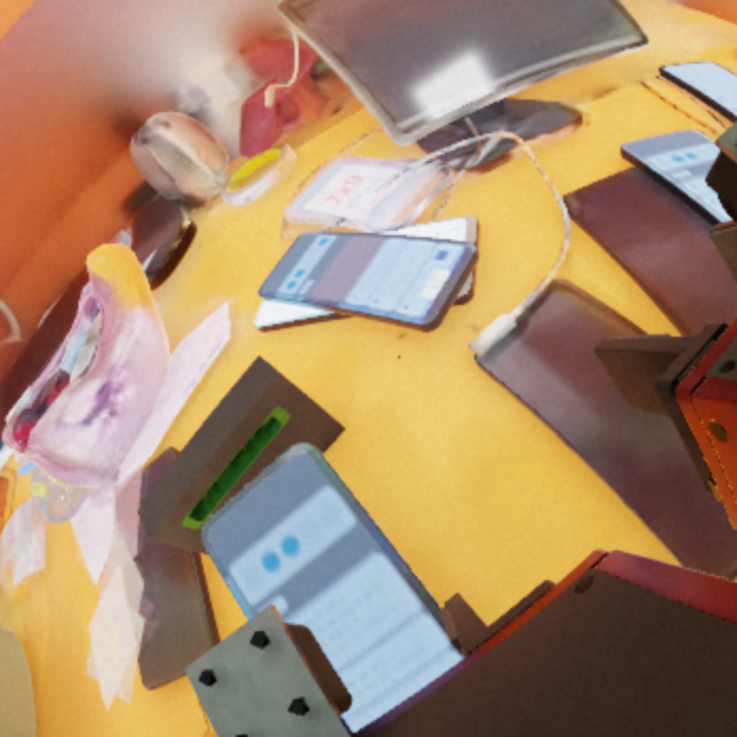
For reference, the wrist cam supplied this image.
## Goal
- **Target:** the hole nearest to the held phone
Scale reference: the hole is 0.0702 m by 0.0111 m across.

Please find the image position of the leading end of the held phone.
(251, 485)

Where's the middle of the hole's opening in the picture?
(234, 471)

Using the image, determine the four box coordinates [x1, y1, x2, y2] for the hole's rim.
[187, 414, 283, 522]

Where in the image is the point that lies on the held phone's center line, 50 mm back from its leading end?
(311, 574)

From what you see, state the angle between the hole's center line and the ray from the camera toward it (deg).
45°

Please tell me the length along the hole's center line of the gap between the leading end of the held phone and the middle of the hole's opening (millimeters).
30.3 mm

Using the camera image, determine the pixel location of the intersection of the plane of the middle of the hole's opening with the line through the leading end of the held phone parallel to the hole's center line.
(224, 449)

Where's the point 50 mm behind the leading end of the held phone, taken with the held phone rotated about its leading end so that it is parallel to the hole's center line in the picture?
(309, 561)

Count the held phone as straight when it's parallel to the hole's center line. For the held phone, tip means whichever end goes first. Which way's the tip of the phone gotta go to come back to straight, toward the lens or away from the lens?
Away

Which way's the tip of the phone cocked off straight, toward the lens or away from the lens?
Toward

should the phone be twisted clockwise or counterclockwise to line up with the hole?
counterclockwise

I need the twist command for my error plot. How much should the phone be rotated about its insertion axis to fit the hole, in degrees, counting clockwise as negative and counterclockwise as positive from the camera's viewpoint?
6°

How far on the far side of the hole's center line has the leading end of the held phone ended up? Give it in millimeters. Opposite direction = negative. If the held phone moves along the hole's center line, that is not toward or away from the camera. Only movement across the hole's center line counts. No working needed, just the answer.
-16.3

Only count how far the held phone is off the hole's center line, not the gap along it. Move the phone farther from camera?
Yes
